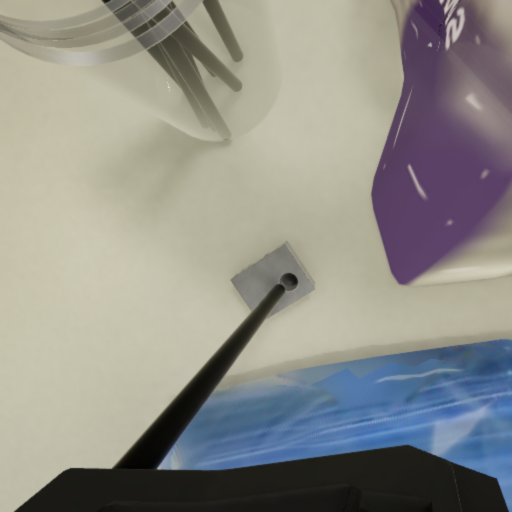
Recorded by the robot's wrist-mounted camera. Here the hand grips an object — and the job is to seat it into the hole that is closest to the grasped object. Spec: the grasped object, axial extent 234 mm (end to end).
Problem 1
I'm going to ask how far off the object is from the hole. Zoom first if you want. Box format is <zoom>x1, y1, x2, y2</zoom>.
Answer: <zoom>220, 230, 320, 330</zoom>
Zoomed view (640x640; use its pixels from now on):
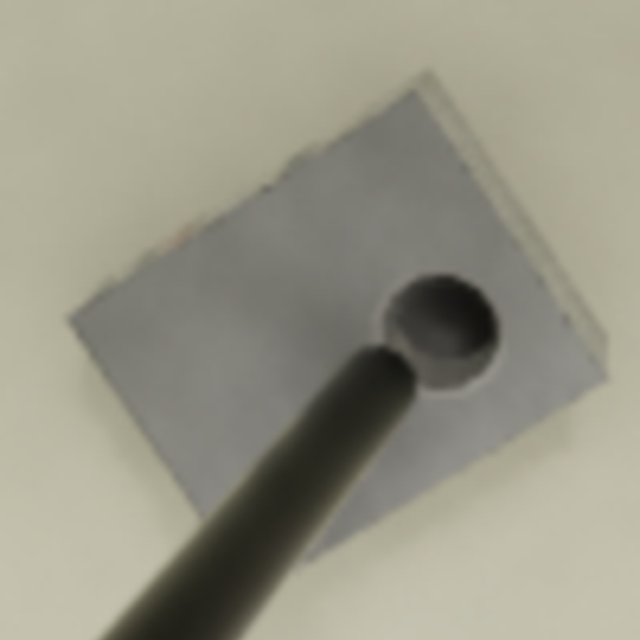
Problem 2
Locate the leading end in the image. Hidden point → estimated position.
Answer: [378, 385]
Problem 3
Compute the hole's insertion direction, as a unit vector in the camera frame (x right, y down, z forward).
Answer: [0.15, -0.14, 0.98]
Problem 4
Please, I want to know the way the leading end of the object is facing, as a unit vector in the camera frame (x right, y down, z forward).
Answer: [0.27, -0.17, 0.95]
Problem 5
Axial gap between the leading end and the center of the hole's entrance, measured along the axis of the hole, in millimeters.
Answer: Unclear when looking along the axis: about 1 to 28 mm. A side view would help.
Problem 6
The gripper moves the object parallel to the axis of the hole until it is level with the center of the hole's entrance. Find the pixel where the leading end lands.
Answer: [387, 361]
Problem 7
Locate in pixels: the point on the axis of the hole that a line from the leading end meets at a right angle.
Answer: [433, 355]
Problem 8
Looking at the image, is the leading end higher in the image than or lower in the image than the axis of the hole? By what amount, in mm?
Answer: Lower, 3 mm
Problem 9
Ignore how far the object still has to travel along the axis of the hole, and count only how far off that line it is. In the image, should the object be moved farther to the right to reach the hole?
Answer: Yes
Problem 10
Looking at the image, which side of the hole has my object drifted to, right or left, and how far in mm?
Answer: Left, 6 mm
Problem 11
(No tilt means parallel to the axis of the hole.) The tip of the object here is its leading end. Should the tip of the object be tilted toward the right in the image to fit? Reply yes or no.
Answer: no
